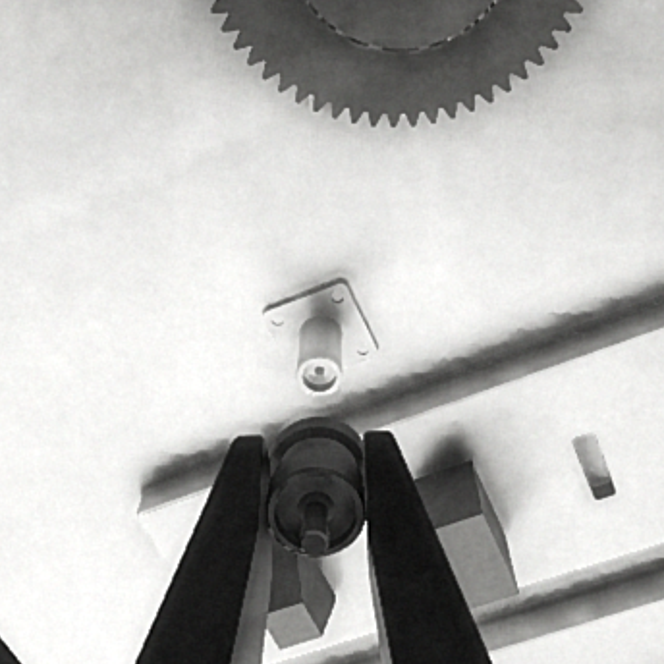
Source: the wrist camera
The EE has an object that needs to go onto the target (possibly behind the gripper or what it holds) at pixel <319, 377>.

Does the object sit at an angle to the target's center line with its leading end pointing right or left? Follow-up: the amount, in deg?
right, 1°
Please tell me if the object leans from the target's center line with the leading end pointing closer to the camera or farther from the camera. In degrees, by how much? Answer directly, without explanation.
farther, 9°
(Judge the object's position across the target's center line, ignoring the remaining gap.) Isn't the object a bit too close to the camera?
Yes
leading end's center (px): (319, 460)
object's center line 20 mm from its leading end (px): (314, 535)
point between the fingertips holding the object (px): (307, 448)
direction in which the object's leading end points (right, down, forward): [0.02, -0.29, 0.96]
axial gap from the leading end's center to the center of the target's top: 29 mm
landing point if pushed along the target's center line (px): (322, 358)
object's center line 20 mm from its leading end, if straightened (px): (316, 556)
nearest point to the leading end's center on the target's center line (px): (316, 481)
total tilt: 9°
